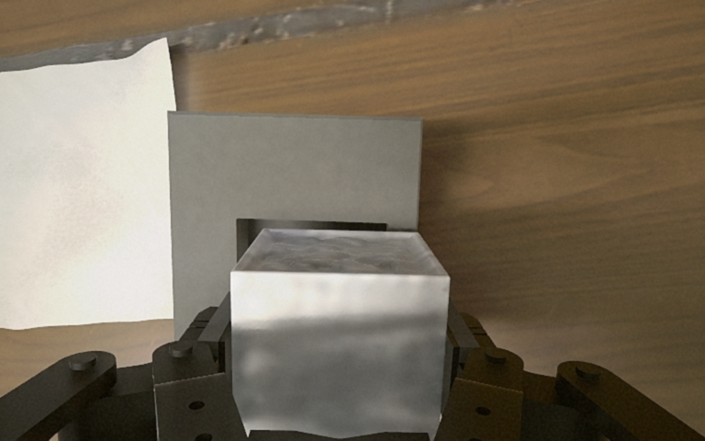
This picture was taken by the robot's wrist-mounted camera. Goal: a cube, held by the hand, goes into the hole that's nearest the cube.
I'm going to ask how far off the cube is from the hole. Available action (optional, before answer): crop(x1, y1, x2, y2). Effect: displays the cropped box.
crop(90, 101, 430, 441)
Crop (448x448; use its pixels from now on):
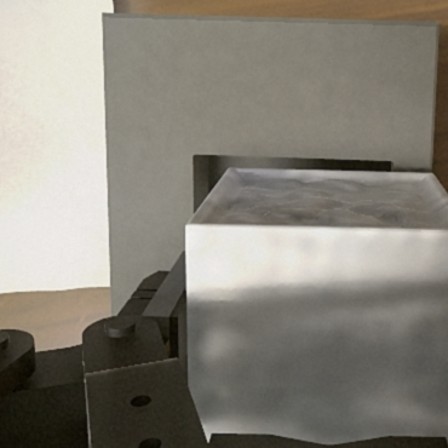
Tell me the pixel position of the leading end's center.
(328, 263)
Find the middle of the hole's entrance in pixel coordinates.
(291, 250)
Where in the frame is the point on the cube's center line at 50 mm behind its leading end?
(327, 354)
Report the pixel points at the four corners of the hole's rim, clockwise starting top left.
(192, 154), (393, 161), (386, 343), (194, 335)
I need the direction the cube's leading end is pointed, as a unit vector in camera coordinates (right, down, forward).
[-0.02, -0.19, 0.98]
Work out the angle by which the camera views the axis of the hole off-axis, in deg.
18.6 degrees
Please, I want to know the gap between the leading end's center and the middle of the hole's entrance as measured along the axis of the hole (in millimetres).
8.2 mm
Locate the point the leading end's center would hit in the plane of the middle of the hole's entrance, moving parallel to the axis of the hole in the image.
(330, 253)
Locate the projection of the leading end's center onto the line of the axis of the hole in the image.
(287, 259)
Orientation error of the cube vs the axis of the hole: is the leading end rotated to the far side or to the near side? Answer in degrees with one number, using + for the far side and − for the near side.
-1.0
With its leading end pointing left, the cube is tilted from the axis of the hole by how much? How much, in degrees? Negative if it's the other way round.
3.7
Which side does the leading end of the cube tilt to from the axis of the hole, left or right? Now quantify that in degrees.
Left, 3.7 degrees
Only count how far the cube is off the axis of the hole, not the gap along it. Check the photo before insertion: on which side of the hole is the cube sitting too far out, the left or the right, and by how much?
The right, 10.8 mm
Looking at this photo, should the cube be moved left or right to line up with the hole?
It should be moved left.
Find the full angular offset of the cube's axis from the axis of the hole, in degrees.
3.8 degrees
